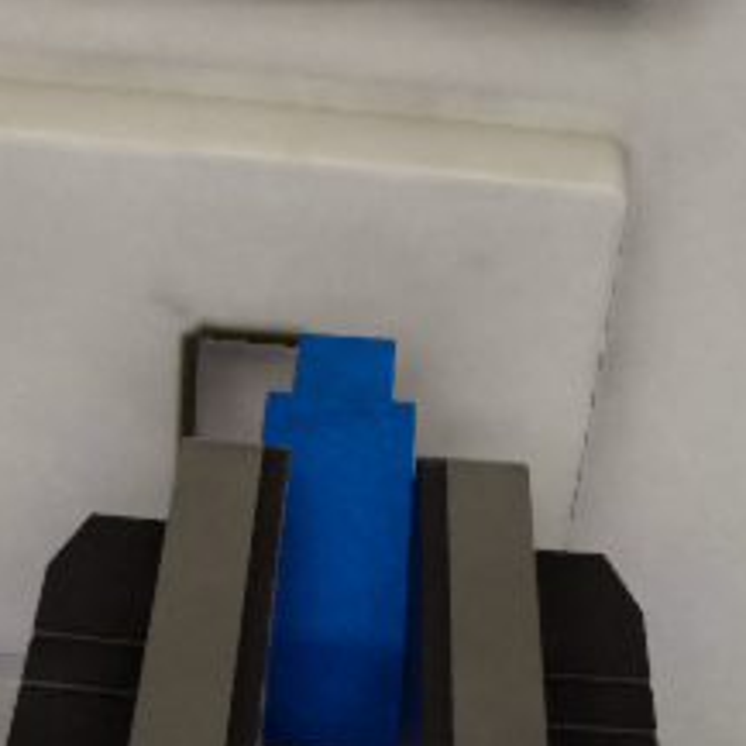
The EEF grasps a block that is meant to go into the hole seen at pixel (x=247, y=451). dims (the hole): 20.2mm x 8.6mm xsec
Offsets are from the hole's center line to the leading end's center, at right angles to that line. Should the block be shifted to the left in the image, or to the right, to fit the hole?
It should be shifted to the left.
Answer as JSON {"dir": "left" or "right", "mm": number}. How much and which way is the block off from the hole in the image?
{"dir": "right", "mm": 6.9}
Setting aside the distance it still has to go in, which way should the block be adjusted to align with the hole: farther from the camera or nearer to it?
Farther
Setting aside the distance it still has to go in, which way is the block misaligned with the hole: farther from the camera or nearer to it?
Nearer
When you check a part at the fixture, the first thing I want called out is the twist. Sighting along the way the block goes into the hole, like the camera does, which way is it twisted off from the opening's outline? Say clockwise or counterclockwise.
counterclockwise
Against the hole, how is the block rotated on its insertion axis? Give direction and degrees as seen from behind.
Anticlockwise 3°
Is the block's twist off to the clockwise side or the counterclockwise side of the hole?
counterclockwise
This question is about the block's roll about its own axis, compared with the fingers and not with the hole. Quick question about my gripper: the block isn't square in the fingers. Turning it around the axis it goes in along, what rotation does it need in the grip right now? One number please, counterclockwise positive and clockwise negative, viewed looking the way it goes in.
-3°
